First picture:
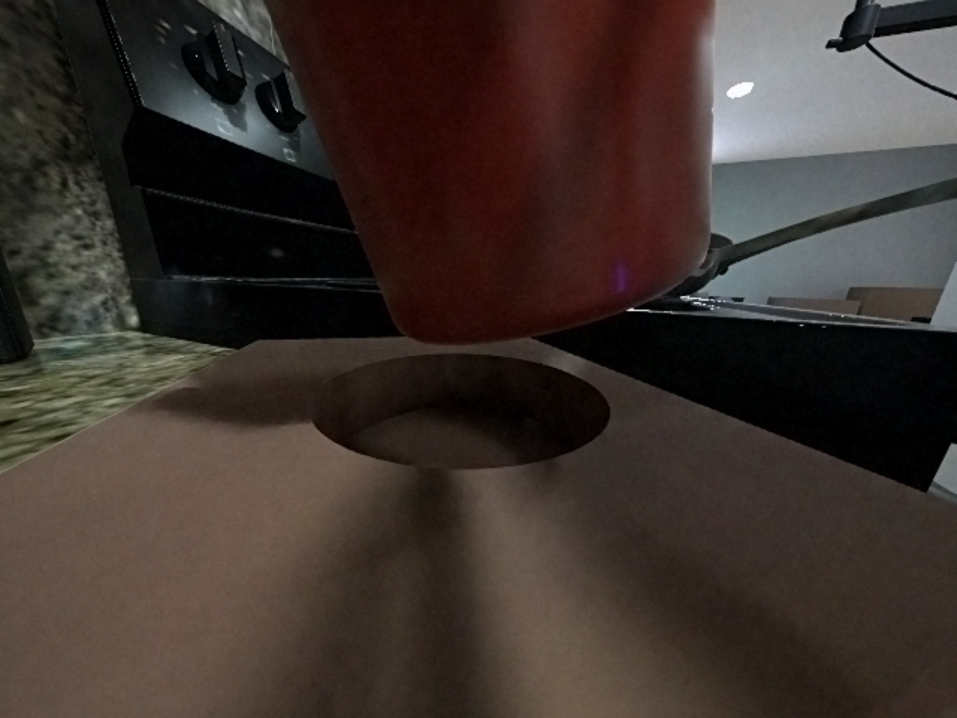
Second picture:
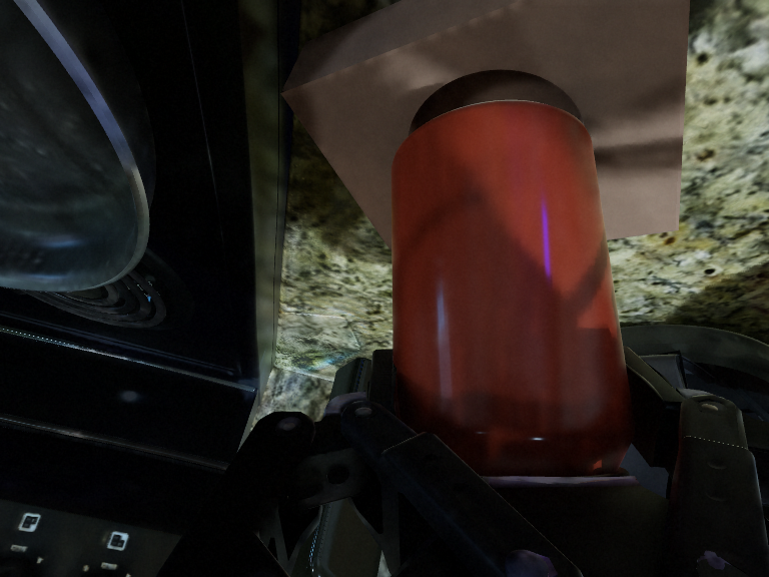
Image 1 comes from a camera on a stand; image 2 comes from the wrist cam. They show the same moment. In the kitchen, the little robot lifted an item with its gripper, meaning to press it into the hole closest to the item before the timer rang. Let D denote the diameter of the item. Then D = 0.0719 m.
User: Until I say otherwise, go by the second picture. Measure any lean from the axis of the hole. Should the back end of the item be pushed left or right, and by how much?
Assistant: Left, 8°

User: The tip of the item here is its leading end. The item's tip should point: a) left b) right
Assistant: b

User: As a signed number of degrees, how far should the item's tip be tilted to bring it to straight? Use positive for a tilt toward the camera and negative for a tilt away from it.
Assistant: -18°

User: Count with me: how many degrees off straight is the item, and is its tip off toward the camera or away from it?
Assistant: 18 degrees, toward the camera.

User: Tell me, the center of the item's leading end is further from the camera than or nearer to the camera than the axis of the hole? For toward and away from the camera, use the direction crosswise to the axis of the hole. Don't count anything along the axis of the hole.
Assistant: nearer
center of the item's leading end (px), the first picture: x=534, y=293
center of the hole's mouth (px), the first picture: x=463, y=385
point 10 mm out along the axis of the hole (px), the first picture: x=464, y=350
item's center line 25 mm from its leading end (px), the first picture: x=512, y=187
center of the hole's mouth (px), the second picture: x=492, y=150
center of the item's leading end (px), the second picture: x=486, y=158
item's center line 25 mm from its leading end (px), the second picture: x=491, y=219
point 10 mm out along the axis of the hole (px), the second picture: x=490, y=166
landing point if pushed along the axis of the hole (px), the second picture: x=490, y=115
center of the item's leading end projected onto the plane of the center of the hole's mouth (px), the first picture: x=526, y=385

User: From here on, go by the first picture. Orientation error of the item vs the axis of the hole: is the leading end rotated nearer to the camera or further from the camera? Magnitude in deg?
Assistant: 9° further

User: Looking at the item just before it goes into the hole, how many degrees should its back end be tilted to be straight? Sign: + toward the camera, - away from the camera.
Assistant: -9°
